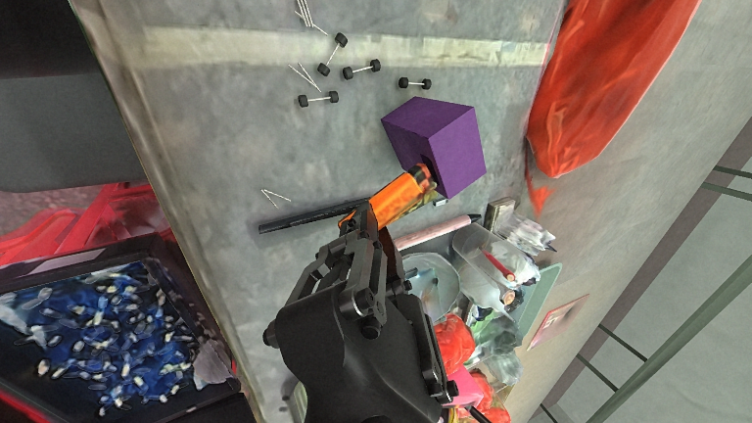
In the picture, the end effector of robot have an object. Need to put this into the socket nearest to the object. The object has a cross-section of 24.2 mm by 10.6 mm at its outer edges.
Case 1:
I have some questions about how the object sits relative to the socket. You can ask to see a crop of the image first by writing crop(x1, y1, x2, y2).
crop(370, 130, 490, 250)
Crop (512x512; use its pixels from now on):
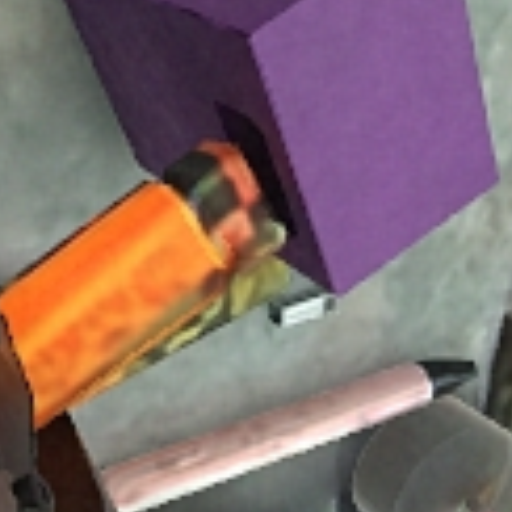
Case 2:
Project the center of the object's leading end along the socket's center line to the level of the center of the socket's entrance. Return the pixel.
(264, 179)
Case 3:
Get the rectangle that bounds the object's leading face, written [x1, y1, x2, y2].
[215, 136, 289, 236]
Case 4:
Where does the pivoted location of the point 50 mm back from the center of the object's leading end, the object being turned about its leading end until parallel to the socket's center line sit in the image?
(34, 342)
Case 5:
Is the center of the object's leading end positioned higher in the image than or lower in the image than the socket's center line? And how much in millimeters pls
lower, 1.8 mm
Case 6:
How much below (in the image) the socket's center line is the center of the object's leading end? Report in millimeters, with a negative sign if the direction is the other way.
1.8
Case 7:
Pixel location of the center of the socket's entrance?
(257, 172)
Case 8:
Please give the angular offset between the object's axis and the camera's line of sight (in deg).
73°
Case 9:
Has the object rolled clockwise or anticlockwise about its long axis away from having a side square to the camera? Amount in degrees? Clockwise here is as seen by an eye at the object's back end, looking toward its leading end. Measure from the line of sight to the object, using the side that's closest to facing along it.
clockwise, 20°
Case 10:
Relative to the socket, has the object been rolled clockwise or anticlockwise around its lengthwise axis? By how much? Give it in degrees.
anticlockwise, 18°
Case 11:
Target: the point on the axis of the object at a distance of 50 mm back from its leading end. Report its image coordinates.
(37, 348)
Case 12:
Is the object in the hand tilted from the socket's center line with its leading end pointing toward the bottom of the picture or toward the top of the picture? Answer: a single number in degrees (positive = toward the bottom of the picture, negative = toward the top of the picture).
-1
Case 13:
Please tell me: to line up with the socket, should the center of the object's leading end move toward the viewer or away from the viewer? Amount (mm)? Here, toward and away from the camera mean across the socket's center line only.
away, 0.7 mm
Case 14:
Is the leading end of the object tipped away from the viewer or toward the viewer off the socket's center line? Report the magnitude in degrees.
toward, 2°
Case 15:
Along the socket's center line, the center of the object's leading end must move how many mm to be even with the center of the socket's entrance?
2.5 mm
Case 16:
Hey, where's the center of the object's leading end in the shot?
(253, 187)
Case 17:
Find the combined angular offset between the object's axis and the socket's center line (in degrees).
3°
